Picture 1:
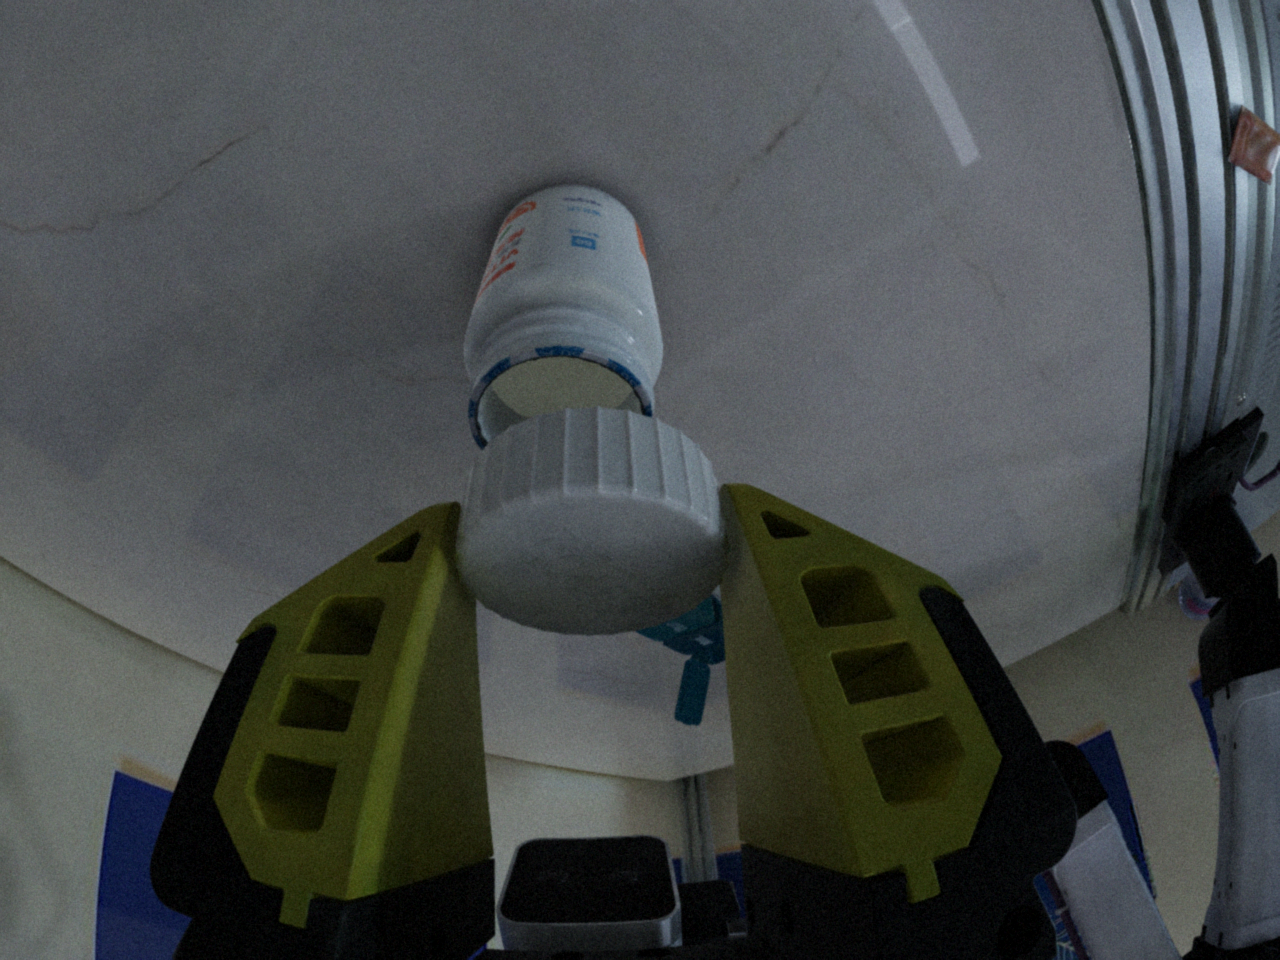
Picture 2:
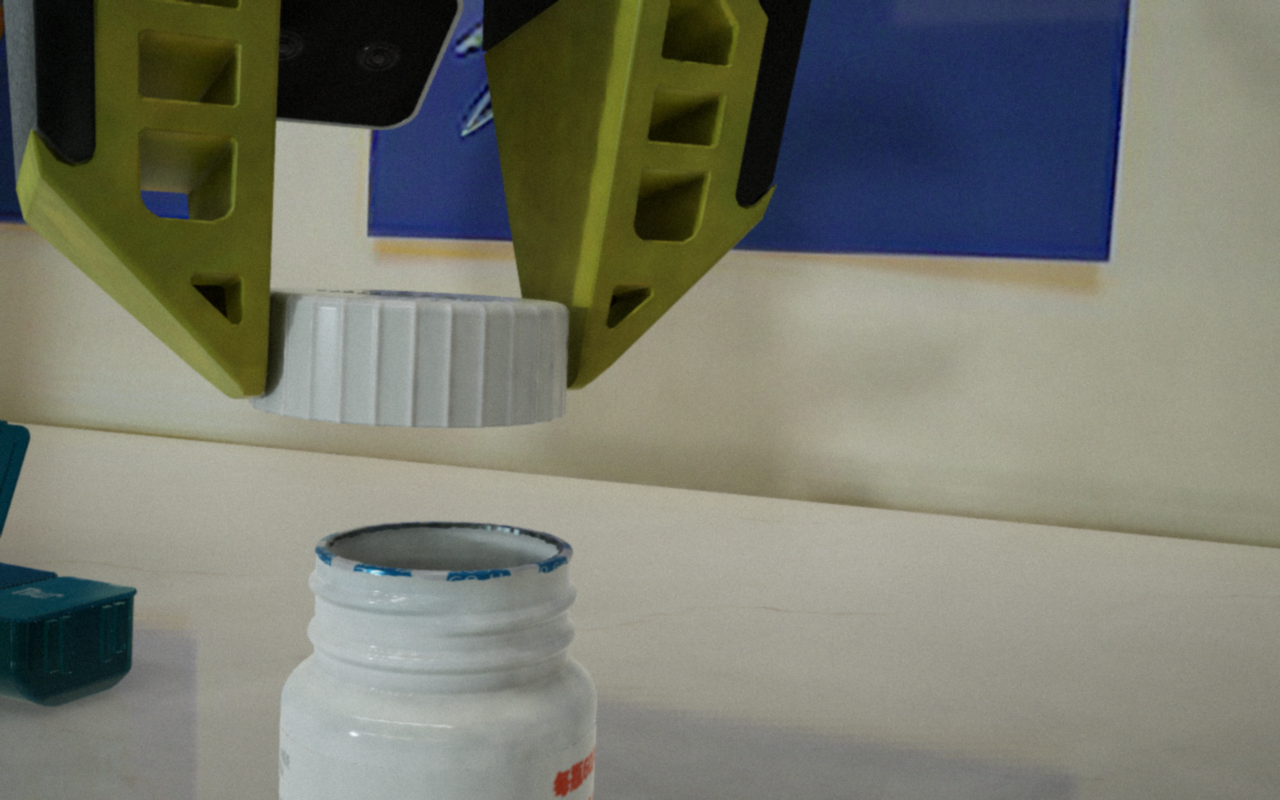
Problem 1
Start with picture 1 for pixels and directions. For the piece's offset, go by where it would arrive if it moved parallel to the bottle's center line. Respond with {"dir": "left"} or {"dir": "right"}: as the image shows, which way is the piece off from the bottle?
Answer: {"dir": "right"}
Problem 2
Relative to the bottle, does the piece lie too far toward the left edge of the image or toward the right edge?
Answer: It lies too far toward the right edge.
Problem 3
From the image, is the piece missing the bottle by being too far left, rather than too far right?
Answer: No
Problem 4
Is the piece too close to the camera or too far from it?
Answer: Too close
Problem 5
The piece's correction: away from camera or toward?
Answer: Away from the camera.
